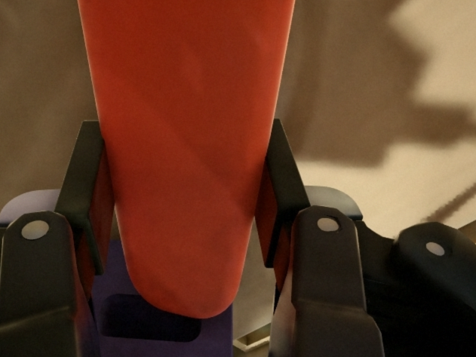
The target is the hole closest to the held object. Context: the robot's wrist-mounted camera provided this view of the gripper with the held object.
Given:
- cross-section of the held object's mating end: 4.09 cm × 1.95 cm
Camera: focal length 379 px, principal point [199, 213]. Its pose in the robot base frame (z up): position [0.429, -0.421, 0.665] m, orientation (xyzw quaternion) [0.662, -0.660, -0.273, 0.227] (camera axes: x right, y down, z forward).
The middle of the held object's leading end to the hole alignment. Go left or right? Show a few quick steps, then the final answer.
Leading end at [185, 299], hole at [150, 316]
Gap along the axis ≈ 11.6 mm
Pushed straight in, it lands at [185, 316]
Its miss has a component of 35.2 px right
Scale that way ≈ 2.48 px/mm
Offset = 35.2 / 2.48 = 14.2 mm
Answer: left

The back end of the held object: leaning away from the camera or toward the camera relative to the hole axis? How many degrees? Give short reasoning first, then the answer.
If it were straight, the held object would be seen about 36° from end-on
It's seen about 35° from end-on
Its back end leans 36 - 35 = 1° toward the camera, so its leading end points away from the camera
Answer: toward, 1°

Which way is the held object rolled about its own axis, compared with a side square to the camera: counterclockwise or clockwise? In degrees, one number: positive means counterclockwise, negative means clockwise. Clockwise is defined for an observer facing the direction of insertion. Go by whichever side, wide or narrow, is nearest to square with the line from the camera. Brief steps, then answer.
Across its leading end, its midline runs from [160, 293] to [211, 305]
Square to the camera, that would run from [158, 298] to [212, 299]
So it's rolled about 16° clockwise
Answer: -16

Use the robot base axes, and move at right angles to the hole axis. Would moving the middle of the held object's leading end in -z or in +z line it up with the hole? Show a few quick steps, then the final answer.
Move right ≈ -14.2 mm, along [-0.05, -0.99, -0.16]
Move away from the camera ≈ 0.8 mm, along [0.01, 0.16, -0.99]
z: -14.2 × -0.16 + 0.8 × -0.99 = 1.5 mm
Answer: +z

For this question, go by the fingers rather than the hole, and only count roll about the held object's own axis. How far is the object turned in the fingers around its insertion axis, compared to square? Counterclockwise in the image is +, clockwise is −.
-17°

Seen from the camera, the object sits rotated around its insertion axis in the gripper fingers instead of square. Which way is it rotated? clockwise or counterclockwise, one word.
clockwise

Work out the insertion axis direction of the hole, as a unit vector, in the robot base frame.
[-1.00, 0.05, 0.00]

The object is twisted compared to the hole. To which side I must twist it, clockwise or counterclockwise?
Counterclockwise

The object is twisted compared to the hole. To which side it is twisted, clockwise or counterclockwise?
Clockwise

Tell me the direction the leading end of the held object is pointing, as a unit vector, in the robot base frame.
[-1.00, 0.05, -0.01]

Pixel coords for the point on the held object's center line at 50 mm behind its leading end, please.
[186, 199]

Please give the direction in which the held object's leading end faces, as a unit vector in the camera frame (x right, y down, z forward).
[-0.03, 0.74, 0.67]

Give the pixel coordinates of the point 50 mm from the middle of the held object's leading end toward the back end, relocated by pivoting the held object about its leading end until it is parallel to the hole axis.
[186, 198]

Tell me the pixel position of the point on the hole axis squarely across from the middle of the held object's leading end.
[148, 299]

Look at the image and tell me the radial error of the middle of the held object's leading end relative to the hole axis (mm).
14.2 mm
